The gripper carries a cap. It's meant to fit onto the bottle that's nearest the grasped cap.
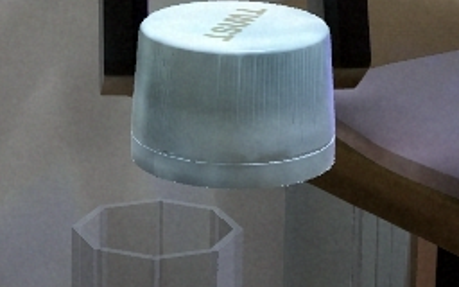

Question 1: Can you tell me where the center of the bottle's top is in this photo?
(158, 227)

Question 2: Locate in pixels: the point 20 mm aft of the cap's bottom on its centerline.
(235, 33)

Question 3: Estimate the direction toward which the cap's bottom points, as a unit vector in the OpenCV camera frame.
[-0.02, 0.97, 0.26]

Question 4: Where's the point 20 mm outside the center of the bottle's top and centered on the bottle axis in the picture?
(159, 106)

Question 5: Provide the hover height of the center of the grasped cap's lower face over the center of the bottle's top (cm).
1.0 cm

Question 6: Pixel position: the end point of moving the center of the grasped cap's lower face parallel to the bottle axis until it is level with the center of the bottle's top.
(231, 214)

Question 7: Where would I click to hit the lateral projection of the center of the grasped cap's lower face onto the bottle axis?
(158, 167)

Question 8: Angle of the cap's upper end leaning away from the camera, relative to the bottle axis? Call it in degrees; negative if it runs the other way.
0.1

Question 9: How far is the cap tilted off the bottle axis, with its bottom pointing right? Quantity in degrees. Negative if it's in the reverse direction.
-0.4

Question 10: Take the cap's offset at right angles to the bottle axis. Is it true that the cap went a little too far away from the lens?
Yes
